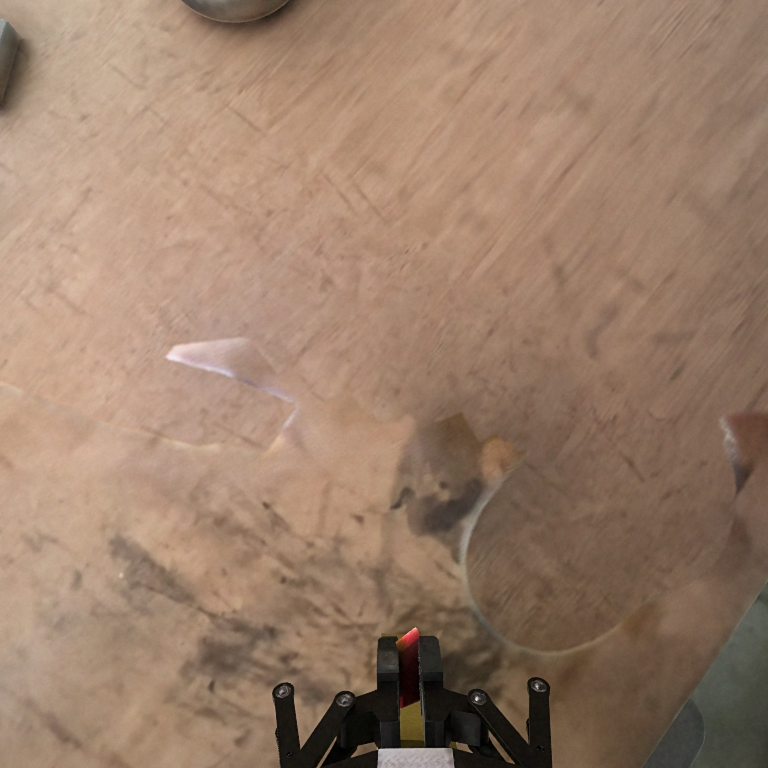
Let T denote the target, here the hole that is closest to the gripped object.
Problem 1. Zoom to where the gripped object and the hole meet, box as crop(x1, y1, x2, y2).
crop(280, 568, 480, 768)
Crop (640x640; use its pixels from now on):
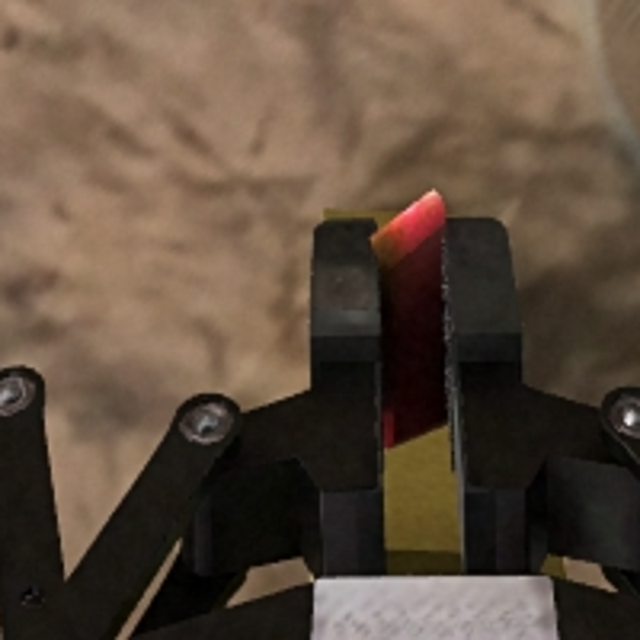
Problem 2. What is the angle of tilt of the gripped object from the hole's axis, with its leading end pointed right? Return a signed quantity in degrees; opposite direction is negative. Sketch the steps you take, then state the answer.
Leading end at (411, 433)
20 mm back along its center line: (407, 267)
If it were straight, that would be at (419, 255)
The difference has a component of 11.2 px left
At about 8.35 px/mm, that's 11.2 / 8.35 = 1.3 mm
Its rear end leans asin(1.3 / 20) = 4° that way, so its leading end points right
Answer: 4
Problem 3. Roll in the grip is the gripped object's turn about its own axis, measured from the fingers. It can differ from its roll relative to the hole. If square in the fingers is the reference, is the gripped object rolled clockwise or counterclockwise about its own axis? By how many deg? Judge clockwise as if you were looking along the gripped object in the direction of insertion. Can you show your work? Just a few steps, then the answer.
Across its leading end, its midline runs from (379, 445) to (443, 421)
Square in the fingers, that would run from (375, 434) to (448, 432)
So it's rolled about 26° counterclockwise
Answer: counterclockwise, 26°
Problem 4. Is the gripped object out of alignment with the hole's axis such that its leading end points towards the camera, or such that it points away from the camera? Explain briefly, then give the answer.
If it were straight, the gripped object would be seen about 62° from end-on
It's seen about 54° from end-on
Its rear end leans 62 - 54 = 8° towards the camera, so its leading end points away from the camera
Answer: away
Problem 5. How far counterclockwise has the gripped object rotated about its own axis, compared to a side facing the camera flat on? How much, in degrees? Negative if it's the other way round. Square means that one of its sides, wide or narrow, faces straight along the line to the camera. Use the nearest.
28
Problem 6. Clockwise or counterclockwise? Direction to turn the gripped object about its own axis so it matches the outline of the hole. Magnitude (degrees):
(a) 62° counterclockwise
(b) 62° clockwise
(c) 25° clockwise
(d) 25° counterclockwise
c
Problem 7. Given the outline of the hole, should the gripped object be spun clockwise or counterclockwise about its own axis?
clockwise
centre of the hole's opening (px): (430, 578)
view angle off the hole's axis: 58°
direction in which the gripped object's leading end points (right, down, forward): [0.03, 1.00, 0.01]
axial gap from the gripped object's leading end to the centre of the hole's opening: 15.9 mm
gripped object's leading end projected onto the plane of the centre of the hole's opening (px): (406, 578)
